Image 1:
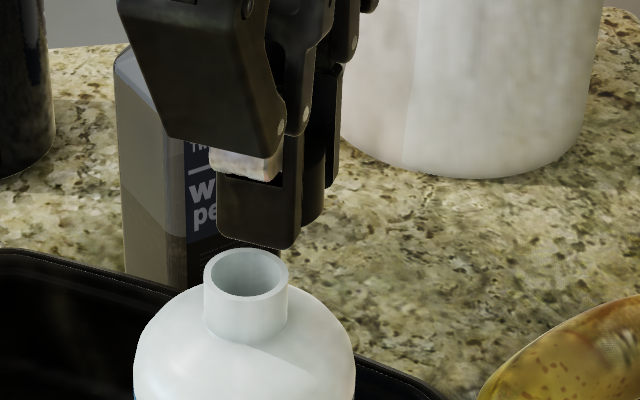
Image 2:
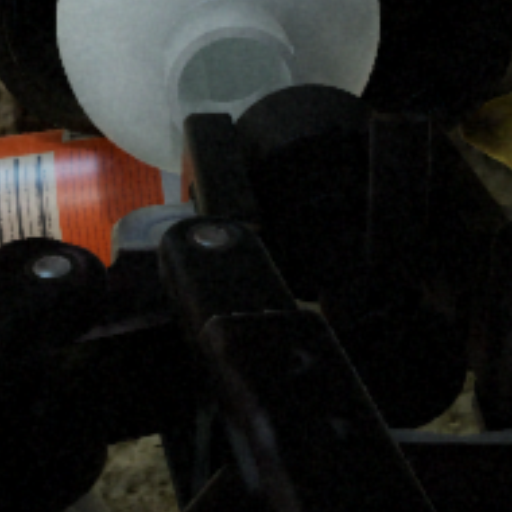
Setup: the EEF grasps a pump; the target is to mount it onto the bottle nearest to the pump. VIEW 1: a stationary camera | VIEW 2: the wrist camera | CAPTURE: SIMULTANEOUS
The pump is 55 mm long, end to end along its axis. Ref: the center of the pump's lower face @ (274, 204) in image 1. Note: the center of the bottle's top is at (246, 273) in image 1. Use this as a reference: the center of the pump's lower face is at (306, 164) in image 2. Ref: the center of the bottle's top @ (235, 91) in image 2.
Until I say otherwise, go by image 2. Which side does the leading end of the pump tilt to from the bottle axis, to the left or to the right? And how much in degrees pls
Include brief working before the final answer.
Leading end at (306, 164)
50 mm back along its center line: (385, 349)
If it were straight, that would be at (380, 355)
The difference has a component of 6.5 px to the right
At about 8.86 px/mm, that's 6.5 / 8.86 = 0.7 mm
Its tail end leans asin(0.7 / 50) = 1° that way, so its leading end points to the left
=> left, 1 degree
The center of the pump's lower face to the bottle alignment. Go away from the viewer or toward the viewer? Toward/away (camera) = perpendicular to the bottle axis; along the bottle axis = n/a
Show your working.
Image 2: leading end at (306, 164), bottle at (235, 91)
Image 1: leading end at (274, 204), bottle at (246, 273)
Let g be the gap along the axis, d the offset away from image 2's camera, and s the offset to the right in image 2
s ≈ 7.4 mm
In image 2 it looks 14.1 mm out along the axis: 0.38 g + 0.92 d - 0.05 s = 14.1
In image 1 it looks 19.4 mm out along the axis: 0.78 g - 0.02 d + 0.63 s = 19.4
Solving: g = 19.1 mm, d = 7.8 mm
=> toward
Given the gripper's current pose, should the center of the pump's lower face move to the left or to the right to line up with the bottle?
left
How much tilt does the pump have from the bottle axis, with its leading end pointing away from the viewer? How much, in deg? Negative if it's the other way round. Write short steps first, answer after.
Leading end at (306, 164)
50 mm back along its center line: (385, 349)
If it were straight, that would be at (380, 355)
The difference has a component of 3.8 px toward the viewer
At about 7.41 px/mm, that's 3.8 / 7.41 = 0.5 mm
Its tail end leans asin(0.5 / 50) = 1° that way, so its leading end points away from the viewer
=> +1
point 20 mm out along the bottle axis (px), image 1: (246, 216)
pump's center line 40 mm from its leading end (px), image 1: (275, 79)
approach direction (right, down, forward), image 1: [-0.03, 0.81, 0.58]
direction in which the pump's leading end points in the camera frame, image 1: [-0.02, 0.82, 0.57]
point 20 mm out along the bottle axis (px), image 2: (248, 139)
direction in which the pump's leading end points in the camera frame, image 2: [-0.02, -0.30, 0.95]
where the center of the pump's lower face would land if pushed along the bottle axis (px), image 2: (288, 117)
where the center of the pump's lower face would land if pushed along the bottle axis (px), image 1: (273, 257)
